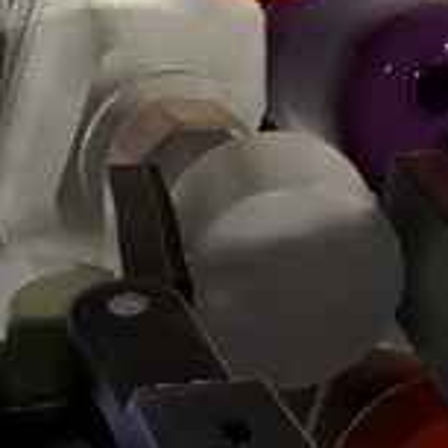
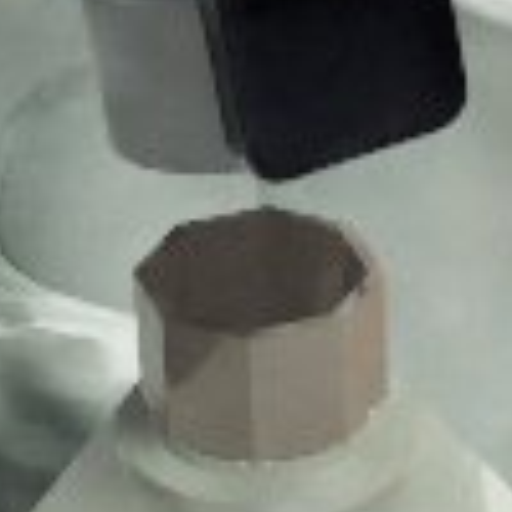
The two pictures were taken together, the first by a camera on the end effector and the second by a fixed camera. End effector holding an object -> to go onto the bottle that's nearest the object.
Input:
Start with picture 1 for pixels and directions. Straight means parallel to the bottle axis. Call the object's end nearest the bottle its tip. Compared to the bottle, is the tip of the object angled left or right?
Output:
Right.
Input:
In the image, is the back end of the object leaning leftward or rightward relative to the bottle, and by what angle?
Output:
Leftward, 10°
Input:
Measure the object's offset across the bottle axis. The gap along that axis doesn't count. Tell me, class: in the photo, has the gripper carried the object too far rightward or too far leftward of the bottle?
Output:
It has carried it too far rightward.
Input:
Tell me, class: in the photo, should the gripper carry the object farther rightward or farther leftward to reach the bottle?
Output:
It should carry it farther leftward.
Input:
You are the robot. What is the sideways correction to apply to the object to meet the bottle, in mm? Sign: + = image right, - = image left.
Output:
-2.3 mm
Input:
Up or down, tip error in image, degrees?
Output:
Up 5°
